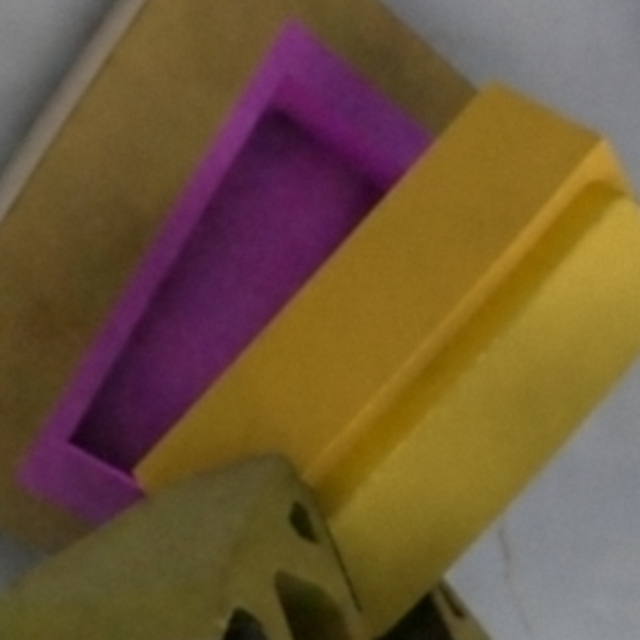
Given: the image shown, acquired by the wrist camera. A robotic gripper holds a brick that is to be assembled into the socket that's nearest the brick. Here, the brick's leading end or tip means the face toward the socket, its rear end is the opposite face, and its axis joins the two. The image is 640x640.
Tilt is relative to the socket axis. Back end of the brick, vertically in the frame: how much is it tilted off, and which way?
23°, down
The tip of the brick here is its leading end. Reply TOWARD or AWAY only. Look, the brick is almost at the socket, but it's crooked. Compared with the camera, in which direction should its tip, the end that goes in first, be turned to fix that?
AWAY
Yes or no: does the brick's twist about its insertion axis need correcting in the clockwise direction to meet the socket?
No
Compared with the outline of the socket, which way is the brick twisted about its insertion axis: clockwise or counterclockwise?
It's twisted clockwise.
